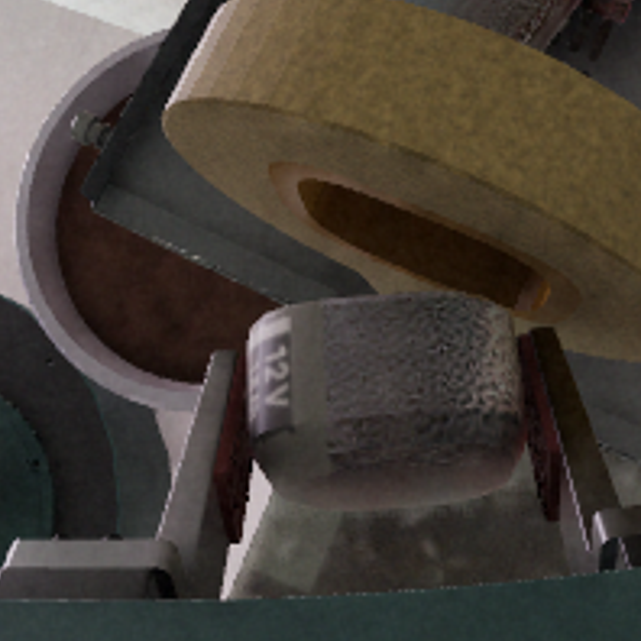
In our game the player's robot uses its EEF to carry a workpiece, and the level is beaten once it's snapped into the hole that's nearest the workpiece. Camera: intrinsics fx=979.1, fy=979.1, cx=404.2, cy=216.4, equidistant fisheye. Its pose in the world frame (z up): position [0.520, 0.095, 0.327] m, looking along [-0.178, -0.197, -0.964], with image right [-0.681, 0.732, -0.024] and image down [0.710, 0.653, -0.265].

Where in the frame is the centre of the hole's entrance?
[422, 250]
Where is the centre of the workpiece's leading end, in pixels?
[382, 343]
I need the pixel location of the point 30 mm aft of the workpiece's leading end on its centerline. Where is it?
[392, 485]
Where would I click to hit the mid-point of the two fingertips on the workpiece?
[386, 377]
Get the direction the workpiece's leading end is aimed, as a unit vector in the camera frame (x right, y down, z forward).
[-0.07, -0.86, 0.50]
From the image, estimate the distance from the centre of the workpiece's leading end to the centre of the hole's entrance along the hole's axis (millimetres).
21 mm
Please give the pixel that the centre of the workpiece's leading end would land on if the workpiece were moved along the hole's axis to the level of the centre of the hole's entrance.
[423, 250]
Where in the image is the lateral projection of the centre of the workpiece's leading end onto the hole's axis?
[381, 343]
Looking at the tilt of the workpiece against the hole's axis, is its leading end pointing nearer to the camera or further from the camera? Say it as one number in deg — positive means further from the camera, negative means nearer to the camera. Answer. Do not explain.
19
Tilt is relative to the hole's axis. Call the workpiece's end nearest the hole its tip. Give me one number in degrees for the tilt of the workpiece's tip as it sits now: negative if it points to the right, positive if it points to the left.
+25°
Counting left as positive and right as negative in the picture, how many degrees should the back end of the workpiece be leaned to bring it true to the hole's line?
25°
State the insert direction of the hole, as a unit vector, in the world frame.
[-0.94, -0.34, 0.00]
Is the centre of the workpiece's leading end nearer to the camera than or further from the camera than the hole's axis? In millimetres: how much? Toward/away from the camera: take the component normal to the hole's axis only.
Hard to tell from this view: probably between 3 mm nearer and 11 mm further. I'd look again from closer, or from another side.
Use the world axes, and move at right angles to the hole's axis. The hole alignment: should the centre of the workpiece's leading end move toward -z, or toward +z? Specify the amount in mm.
Hard to tell from this view: probably between 5 mm -z and 8 mm +z. I'd look again from closer, or from another side.
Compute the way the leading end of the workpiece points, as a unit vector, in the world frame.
[-0.65, -0.71, -0.25]
